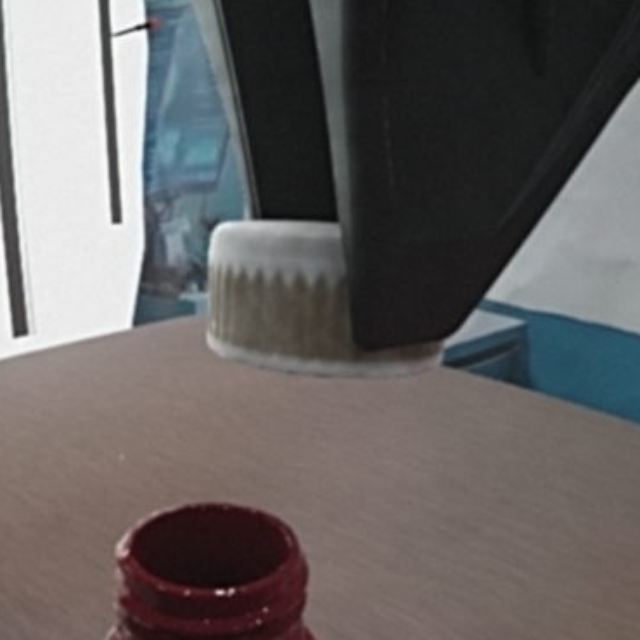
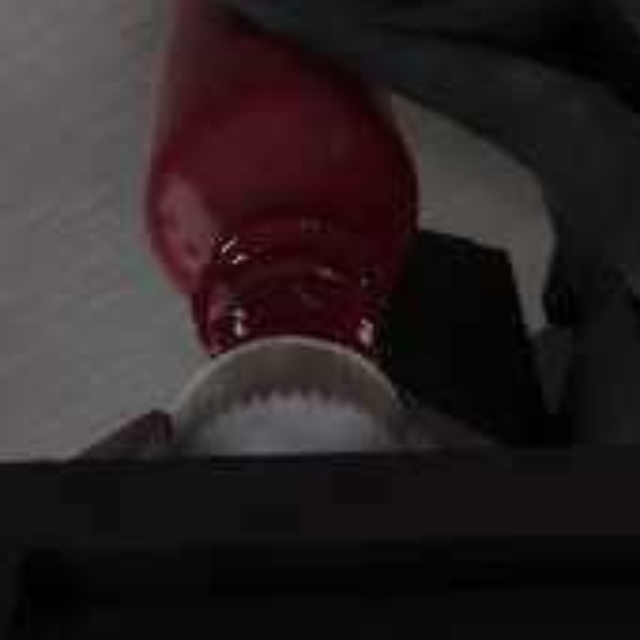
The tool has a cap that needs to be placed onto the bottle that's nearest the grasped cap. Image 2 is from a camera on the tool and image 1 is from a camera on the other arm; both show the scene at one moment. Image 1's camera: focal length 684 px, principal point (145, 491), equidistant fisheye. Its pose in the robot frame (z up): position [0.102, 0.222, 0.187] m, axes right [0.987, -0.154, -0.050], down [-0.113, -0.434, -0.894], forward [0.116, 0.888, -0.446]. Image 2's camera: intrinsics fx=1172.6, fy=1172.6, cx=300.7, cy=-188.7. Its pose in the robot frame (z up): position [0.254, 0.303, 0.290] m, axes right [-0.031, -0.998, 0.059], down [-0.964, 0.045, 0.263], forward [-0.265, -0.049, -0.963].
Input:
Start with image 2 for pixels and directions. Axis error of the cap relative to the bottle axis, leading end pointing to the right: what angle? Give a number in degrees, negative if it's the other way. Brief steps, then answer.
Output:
Leading end at (287, 436)
10 mm back along its center line: (290, 498)
If it were straight, that would be at (291, 500)
The difference has a component of 1.0 px to the left
At about 8.3 px/mm, that's 1.0 / 8.3 = 0.1 mm
Its rear end leans asin(0.1 / 10) = 1° that way, so its leading end points to the right
Final answer: 1
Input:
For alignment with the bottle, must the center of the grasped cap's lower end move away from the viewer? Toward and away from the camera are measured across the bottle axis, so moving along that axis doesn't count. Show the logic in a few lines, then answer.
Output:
Image 2: leading end at (287, 436), bottle at (296, 392)
Image 1: leading end at (325, 346), bottle at (211, 542)
Let g be the gap along the axis, d the offset away from image 2's camera, and s the offset to the right in image 2
s ≈ -1.7 mm
In image 2 it looks 5.0 mm out along the axis: 0.67 g + 0.75 d = 5.0
In image 1 it looks 24.8 mm out along the axis: 0.86 g - 0.13 d - 0.5 s = 24.8
Solving: g = 25.4 mm, d = -16.0 mm
Final answer: Yes
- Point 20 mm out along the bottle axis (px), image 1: (209, 401)
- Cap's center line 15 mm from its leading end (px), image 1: (330, 229)
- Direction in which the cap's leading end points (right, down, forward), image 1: [0.02, 0.90, 0.43]
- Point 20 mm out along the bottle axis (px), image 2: (304, 500)
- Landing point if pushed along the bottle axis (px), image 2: (279, 304)
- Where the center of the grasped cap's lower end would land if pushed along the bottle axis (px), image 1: (315, 521)
